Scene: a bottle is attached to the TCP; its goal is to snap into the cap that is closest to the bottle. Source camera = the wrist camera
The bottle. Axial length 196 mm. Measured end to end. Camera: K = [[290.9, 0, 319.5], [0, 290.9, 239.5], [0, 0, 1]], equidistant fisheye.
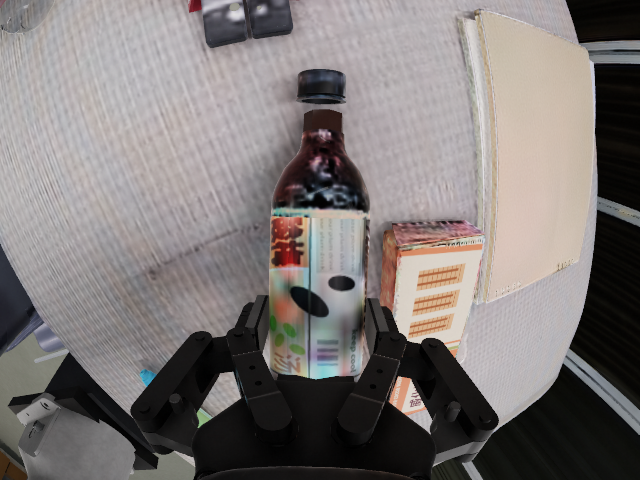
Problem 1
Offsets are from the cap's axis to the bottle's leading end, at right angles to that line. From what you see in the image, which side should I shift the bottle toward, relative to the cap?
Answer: The left

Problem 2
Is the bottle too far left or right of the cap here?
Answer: right

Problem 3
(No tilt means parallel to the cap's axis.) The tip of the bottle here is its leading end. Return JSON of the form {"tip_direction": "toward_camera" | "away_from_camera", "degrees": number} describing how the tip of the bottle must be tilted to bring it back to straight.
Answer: {"tip_direction": "toward_camera", "degrees": 14}

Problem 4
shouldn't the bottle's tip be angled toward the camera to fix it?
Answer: yes

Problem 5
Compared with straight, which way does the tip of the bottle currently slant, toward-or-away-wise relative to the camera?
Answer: Away from the camera
